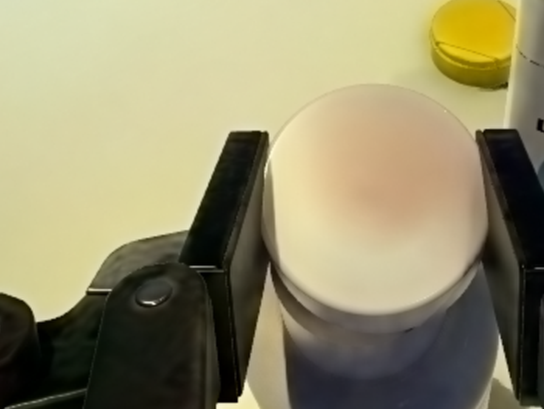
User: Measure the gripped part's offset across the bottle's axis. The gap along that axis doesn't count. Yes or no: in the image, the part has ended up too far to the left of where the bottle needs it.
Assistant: No
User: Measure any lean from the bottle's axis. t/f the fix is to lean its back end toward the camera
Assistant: false
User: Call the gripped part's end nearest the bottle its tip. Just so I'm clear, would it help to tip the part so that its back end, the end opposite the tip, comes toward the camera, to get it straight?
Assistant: No
